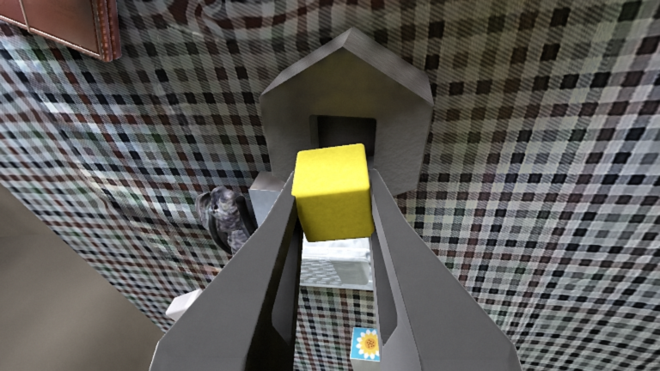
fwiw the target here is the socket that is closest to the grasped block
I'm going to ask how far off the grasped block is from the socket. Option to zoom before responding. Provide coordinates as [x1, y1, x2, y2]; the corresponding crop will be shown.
[250, 70, 440, 260]
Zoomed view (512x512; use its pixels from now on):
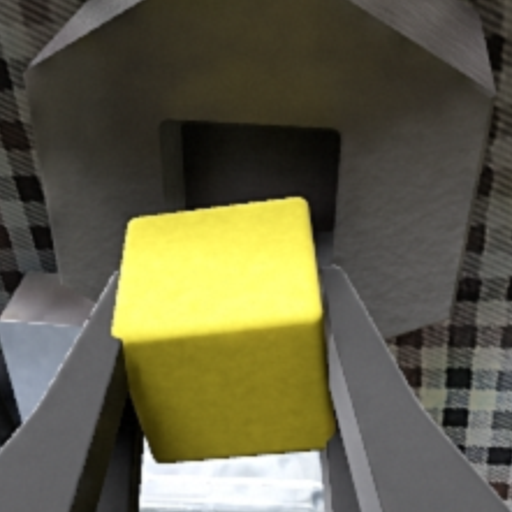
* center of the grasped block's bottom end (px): (229, 273)
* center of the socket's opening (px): (248, 203)
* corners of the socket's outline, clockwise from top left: (157, 118), (342, 128), (330, 280), (168, 266)
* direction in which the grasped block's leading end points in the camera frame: [0.02, -0.66, 0.75]
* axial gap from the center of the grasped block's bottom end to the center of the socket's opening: 18.3 mm
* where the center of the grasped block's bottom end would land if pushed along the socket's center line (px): (246, 213)
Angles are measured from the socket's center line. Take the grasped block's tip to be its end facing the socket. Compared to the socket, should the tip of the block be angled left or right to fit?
Right.
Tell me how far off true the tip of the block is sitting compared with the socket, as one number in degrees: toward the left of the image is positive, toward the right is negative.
9°
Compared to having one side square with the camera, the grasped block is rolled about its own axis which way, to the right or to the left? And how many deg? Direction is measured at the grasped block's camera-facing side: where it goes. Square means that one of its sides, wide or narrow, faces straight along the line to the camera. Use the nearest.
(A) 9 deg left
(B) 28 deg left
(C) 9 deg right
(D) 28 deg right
A
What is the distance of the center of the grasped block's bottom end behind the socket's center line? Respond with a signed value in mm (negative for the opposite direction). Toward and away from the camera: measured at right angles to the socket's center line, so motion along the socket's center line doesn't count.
2.2
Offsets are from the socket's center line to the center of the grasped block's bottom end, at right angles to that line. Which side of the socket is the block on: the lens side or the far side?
the far side
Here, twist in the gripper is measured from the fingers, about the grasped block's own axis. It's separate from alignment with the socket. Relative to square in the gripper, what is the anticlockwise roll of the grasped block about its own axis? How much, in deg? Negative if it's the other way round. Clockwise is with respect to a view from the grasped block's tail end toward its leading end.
8
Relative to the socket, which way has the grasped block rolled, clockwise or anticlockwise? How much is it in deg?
8 deg anticlockwise
